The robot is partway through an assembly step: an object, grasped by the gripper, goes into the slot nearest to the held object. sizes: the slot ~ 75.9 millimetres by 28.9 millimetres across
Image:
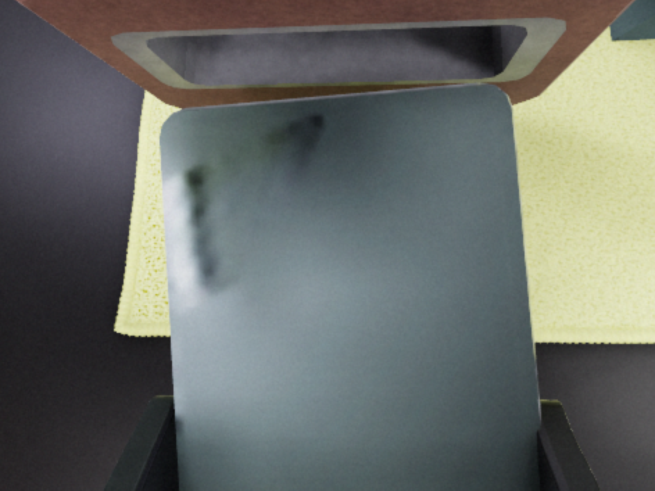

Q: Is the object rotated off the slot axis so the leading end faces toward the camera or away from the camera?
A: Toward

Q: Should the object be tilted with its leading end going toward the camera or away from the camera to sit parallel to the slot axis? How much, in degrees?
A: Away, 8.2°

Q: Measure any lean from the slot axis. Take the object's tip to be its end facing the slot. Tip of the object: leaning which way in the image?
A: Left

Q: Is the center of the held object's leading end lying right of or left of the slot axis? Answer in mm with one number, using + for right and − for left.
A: -0.3

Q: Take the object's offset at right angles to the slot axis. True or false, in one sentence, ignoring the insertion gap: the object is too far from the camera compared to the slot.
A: True, it is too far from the camera.

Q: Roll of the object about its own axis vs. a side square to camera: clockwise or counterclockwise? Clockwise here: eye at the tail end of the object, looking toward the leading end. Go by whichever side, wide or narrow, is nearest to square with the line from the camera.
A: Counterclockwise

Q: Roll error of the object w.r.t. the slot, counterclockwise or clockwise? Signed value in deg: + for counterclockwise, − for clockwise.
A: -0.8

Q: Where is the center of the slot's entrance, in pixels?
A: [334, 60]

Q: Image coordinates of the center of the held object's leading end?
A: [332, 102]

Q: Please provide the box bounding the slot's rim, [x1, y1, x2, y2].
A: [136, 23, 534, 85]

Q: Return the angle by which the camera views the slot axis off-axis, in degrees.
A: 68.0°

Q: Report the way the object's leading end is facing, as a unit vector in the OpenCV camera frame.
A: [-0.07, -1.00, 0.05]

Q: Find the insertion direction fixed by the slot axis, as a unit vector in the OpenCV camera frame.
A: [0.01, -0.98, 0.19]

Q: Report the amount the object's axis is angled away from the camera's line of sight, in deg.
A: 80.9°
